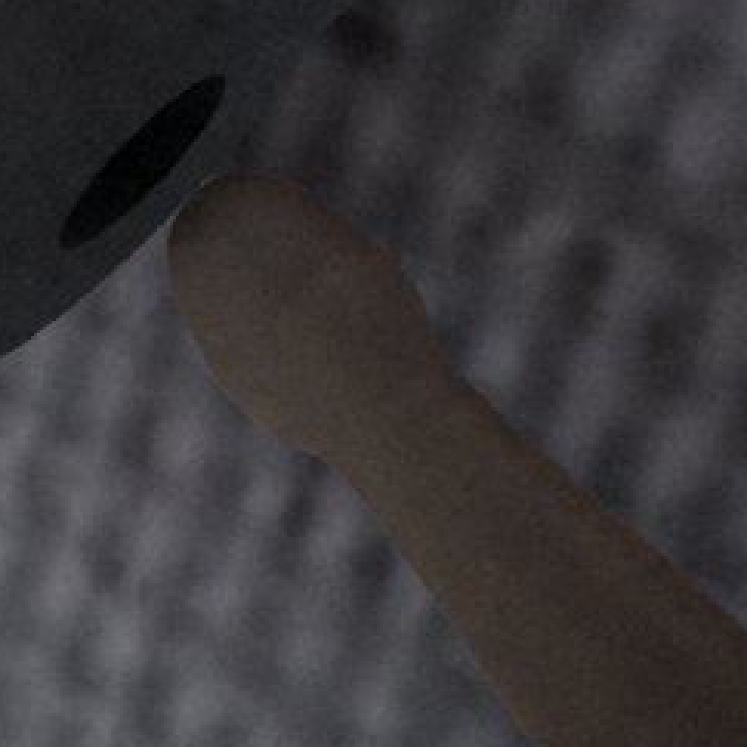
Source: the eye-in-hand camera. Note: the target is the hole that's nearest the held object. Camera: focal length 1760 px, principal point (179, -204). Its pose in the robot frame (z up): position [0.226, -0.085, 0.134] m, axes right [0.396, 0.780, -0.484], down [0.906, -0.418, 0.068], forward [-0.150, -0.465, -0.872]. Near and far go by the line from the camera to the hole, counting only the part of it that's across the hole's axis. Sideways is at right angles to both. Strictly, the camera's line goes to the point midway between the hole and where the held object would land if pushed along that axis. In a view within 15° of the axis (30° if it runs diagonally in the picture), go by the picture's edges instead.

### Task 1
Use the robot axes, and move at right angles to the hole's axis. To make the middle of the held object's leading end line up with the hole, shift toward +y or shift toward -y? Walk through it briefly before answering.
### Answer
Move toward the bottom of the picture ≈ 0.8 mm, along [0.38, -0.76, 0.52]
Move away from the viewer ≈ 0.1 mm, along [0.23, -0.47, -0.85]
y: 0.8 × -0.76 + 0.1 × -0.47 = -0.7 mm
Answer: -y
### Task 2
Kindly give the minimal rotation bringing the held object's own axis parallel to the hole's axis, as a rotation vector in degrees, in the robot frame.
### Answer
[-2, 4, 1]
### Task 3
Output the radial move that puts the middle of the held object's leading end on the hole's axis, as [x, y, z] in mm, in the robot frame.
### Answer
[0.3, -0.7, 0.4]
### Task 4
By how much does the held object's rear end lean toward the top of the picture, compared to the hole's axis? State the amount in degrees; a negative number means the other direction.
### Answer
-3
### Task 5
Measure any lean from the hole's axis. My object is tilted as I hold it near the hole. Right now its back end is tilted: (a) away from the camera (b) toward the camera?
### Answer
b
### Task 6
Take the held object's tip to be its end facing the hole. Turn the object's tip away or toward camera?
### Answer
toward
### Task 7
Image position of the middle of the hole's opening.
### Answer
(144, 162)
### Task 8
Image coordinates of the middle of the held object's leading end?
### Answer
(196, 196)
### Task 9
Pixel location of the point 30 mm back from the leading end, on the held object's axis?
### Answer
(533, 572)
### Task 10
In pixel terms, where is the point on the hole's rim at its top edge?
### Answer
(225, 77)
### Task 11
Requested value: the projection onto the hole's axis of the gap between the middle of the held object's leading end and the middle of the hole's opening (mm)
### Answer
4.1 mm
